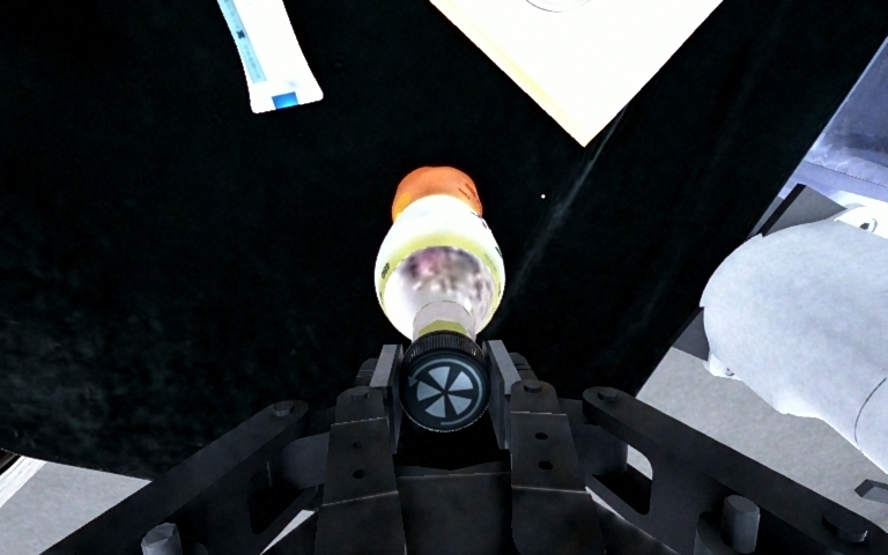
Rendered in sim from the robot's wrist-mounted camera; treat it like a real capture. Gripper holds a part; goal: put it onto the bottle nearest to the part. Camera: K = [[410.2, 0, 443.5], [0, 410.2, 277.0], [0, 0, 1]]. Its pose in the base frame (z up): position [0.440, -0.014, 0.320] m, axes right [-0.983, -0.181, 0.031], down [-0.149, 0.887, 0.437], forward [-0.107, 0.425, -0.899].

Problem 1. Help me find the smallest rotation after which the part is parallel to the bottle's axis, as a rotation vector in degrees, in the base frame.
[-11, -2, 0]
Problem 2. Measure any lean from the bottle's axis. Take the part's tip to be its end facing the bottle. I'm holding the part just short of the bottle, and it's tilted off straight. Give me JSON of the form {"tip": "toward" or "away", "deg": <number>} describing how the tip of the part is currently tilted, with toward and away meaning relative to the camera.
{"tip": "away", "deg": 12}
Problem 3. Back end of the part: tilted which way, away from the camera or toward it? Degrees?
Toward the camera, 12°
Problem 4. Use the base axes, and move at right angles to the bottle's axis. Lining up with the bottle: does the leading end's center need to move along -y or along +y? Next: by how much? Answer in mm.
-y, 3.3 mm
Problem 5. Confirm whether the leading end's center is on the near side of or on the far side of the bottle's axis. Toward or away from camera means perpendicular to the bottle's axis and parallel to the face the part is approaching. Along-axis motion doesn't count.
far side
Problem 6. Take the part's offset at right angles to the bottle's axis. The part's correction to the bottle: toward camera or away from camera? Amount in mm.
Toward camera, 3.2 mm.
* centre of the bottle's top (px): [443, 343]
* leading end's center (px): [443, 369]
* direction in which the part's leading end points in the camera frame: [-0.02, -0.25, 0.97]
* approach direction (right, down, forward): [-0.03, -0.44, 0.90]
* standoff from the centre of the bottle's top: 11.7 mm
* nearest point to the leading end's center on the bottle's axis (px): [444, 362]
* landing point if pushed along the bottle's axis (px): [442, 350]
